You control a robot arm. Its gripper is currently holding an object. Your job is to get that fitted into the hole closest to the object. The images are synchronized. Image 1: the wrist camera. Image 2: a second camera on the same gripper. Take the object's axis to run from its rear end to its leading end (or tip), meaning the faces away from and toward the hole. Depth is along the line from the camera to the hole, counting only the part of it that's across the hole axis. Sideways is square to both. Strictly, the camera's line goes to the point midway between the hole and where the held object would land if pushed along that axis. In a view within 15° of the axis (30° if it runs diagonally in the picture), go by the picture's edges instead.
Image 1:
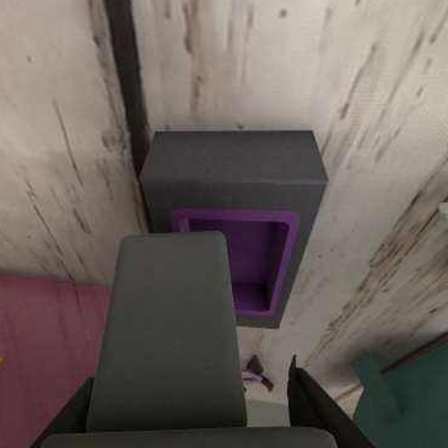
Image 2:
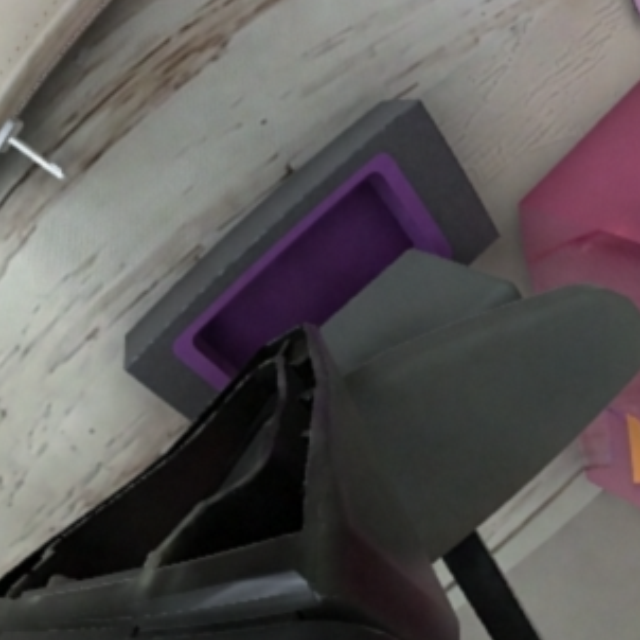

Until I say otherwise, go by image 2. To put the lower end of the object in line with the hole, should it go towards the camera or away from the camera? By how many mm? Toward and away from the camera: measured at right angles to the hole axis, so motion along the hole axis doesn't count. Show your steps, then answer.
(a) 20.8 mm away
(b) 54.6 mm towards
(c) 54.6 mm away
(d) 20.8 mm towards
Image 2: leading end at (358, 359), hole at (321, 296)
Image 1: leading end at (180, 279), hole at (231, 273)
Let g be the gap along the axis, d the offset away from image 2's camera, and s the offset to the right in image 2
s ≈ -5.5 mm
In image 2 it looks 21.4 mm out along the axis: 0.46 g + 0.89 d + 0.04 s = 21.4
In image 1 it looks 3.5 mm out along the axis: 0.88 g + 0.01 d + 0.48 s = 3.5
Solving: g = 6.7 mm, d = 20.8 mm
Final answer: d
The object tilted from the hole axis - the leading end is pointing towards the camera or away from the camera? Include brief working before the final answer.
Leading end at (358, 359)
50 mm back along its center line: (432, 436)
If it were straight, that would be at (443, 452)
The difference has a component of 18.2 px towards the camera
At about 2.84 px/mm, that's 18.2 / 2.84 = 6.4 mm
Its rear end leans asin(6.4 / 50) = 7° that way, so its leading end points away from the camera
Final answer: away
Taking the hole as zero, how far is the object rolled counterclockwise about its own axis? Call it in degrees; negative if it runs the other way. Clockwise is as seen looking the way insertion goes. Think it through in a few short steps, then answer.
Across its leading end, its midline runs from (275, 433) to (439, 286)
Matched to the hole, that would run from (277, 435) to (437, 284)
So it's rolled about 2° clockwise
Final answer: -2
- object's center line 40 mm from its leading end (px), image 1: (179, 398)
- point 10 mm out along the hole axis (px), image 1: (231, 296)
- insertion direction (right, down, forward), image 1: [0.11, -0.70, 0.71]
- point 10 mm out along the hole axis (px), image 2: (333, 308)
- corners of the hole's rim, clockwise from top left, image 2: (187, 341), (376, 167), (440, 260), (274, 414)
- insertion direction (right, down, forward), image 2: [-0.38, -0.41, 0.83]
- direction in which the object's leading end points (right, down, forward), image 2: [-0.31, -0.32, 0.90]
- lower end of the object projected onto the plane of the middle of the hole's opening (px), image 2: (349, 350)
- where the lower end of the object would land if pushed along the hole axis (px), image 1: (182, 265)
